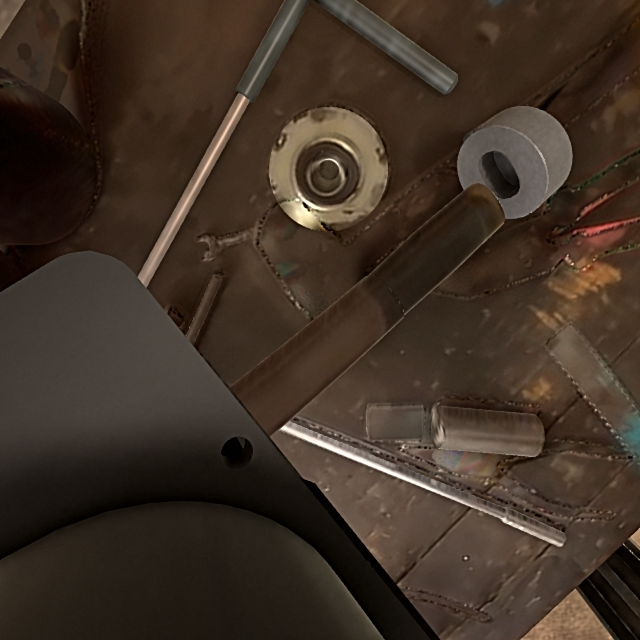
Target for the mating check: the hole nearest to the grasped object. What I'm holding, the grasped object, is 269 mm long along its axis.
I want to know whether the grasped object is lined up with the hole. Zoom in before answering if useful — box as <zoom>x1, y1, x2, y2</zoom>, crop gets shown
<zoom>400, 80, 630, 310</zoom>
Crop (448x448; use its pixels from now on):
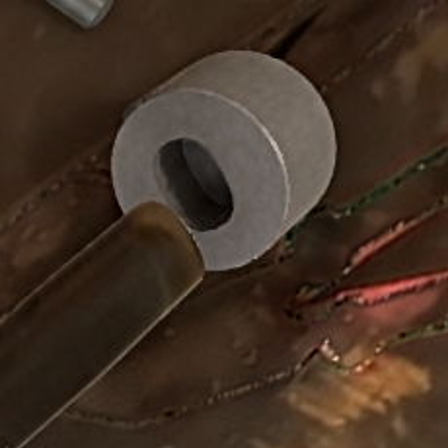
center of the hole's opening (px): [192, 186]
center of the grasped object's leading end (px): [174, 237]
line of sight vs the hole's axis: 42.0°
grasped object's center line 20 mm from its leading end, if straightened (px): [118, 285]
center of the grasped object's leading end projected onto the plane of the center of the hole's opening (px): [215, 202]
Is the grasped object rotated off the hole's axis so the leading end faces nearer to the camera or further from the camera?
nearer
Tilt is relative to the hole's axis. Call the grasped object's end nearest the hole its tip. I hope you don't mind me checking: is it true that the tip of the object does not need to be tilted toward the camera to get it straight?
Yes
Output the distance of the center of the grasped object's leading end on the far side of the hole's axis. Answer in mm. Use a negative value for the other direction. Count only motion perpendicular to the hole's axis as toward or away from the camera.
-2
